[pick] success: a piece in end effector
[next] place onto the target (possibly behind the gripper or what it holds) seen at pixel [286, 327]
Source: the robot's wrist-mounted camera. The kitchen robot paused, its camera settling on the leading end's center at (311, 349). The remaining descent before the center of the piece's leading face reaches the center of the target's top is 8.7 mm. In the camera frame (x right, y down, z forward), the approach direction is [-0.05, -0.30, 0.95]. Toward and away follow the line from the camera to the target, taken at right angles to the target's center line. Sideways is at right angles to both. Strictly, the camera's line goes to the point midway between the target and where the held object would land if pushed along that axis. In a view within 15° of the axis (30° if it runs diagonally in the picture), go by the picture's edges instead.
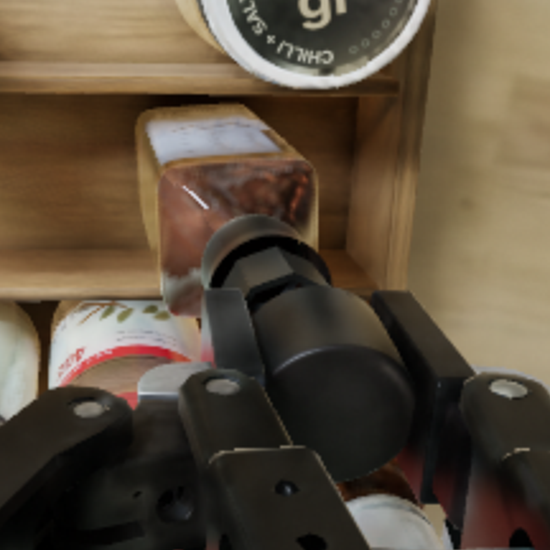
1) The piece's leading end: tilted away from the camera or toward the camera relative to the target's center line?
Toward
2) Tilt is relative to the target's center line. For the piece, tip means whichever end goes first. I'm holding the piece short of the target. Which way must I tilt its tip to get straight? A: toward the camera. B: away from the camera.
B
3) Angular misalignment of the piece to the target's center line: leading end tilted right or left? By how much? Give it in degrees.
Right, 7°
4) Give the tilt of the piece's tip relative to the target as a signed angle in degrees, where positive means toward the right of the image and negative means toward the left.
+7°
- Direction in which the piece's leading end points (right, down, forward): [0.00, -0.43, 0.90]
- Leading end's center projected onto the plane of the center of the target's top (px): (300, 330)
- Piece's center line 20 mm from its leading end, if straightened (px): (343, 403)
